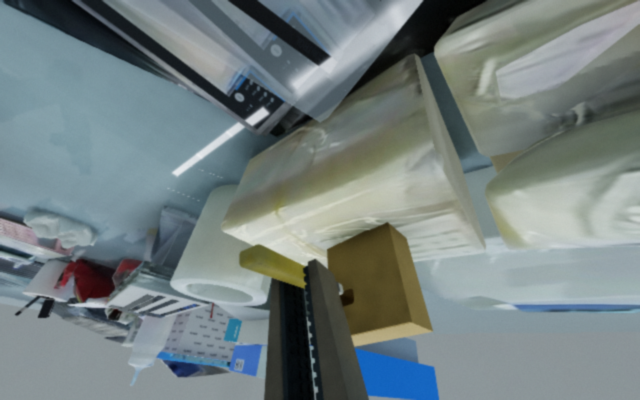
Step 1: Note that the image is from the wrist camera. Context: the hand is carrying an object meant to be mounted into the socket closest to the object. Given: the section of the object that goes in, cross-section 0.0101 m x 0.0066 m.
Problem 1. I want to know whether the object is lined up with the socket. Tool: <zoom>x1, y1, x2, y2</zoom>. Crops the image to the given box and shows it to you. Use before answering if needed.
<zoom>300, 250, 400, 350</zoom>
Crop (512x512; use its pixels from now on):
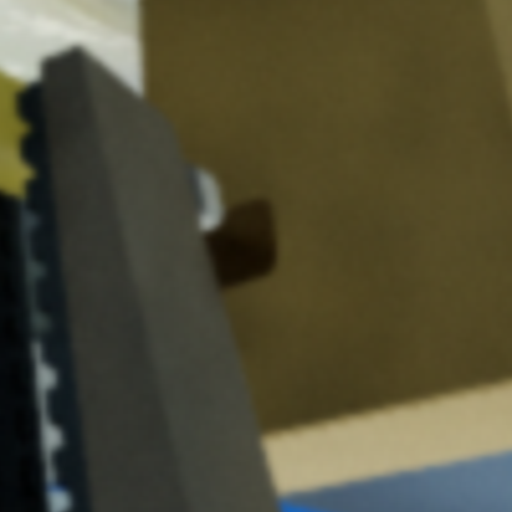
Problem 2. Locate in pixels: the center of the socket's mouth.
(233,245)
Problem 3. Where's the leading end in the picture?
(187,210)
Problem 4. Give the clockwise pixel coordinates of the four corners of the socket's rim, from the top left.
(191,221), (271,193), (278,272), (196,297)
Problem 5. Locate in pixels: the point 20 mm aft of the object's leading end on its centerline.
(116,181)
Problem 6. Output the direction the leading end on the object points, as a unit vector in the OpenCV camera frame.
[0.44, 0.45, 0.78]
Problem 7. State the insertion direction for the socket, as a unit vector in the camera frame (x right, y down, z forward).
[0.69, 0.48, 0.55]
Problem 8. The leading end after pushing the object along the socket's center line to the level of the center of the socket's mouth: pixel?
(239,232)
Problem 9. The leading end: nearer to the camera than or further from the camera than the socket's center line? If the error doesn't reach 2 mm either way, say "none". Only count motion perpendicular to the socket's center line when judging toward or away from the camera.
none
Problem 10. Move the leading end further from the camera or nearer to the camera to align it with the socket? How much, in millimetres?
0.3 mm further
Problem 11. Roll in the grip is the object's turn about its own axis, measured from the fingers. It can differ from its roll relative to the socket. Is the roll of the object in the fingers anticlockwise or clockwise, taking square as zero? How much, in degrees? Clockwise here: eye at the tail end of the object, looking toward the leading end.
2° clockwise
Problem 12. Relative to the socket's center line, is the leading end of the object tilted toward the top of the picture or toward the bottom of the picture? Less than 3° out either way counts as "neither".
neither
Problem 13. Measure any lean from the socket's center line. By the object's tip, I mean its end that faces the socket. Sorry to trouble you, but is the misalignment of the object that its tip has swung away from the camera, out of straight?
Yes
